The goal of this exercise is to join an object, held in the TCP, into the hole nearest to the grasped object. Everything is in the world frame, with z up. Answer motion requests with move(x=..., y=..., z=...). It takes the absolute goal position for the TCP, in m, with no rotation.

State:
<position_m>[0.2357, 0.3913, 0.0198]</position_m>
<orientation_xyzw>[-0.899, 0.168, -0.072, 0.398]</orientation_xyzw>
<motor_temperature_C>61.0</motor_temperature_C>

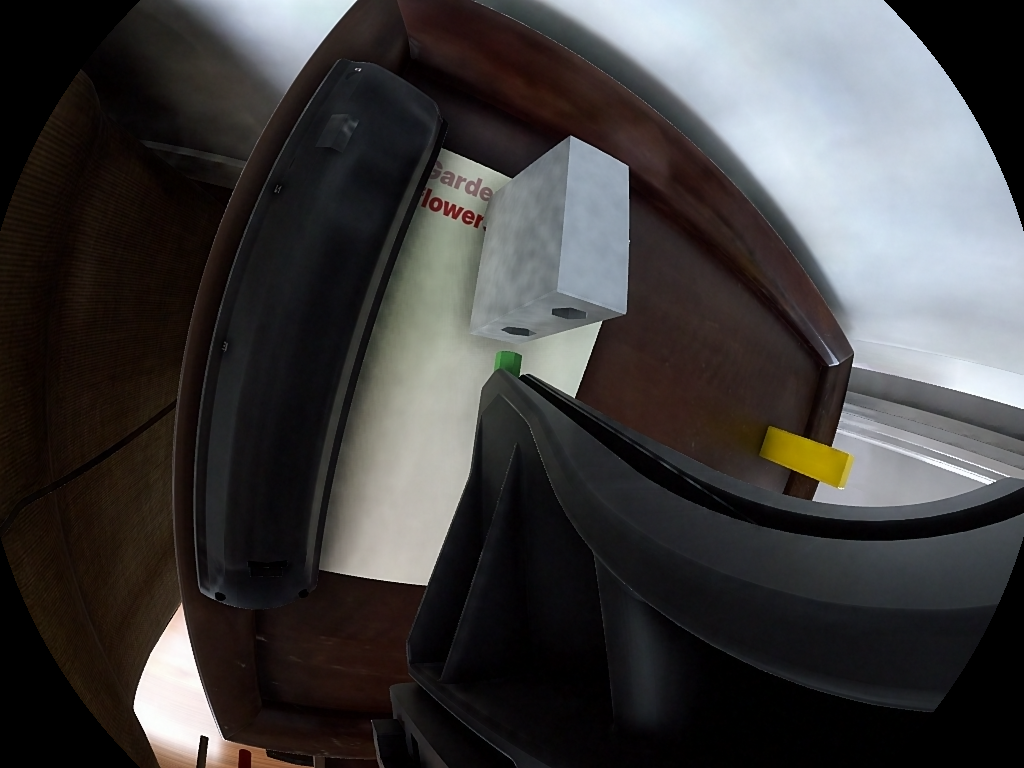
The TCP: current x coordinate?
0.2357
